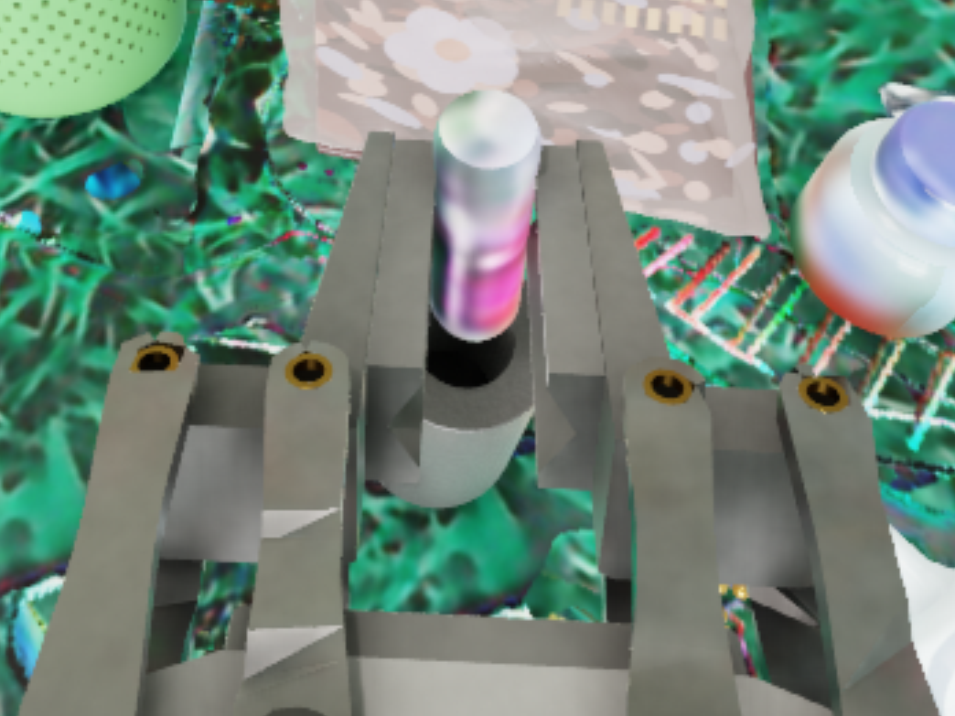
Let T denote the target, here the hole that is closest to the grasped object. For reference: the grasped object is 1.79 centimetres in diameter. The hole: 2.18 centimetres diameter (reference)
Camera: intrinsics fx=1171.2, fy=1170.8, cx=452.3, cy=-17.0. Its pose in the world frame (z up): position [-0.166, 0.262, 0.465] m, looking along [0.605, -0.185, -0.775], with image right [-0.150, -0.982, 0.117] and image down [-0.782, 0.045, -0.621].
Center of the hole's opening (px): (464, 337)
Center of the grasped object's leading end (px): (474, 304)
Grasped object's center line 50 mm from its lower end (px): (485, 159)
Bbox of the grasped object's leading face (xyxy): [432, 266, 516, 343]
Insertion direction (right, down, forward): [-0.12, 0.62, 0.77]
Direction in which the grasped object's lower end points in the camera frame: [-0.03, 0.69, 0.72]
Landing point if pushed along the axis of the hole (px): (462, 339)
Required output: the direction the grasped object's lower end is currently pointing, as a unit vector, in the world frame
[-0.10, -0.08, -0.99]
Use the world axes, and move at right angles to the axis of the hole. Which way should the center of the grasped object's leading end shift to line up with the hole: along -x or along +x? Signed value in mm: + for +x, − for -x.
0
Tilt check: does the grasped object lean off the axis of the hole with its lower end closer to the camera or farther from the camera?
Closer
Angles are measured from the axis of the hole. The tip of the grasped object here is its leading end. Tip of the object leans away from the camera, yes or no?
No
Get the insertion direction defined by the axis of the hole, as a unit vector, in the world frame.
[0.00, 0.00, -1.00]
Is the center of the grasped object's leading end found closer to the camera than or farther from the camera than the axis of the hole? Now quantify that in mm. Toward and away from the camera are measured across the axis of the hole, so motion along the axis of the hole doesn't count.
Closer, 1 mm
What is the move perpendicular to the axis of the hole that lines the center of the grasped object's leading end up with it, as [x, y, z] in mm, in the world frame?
[0.4, -0.4, 0.0]
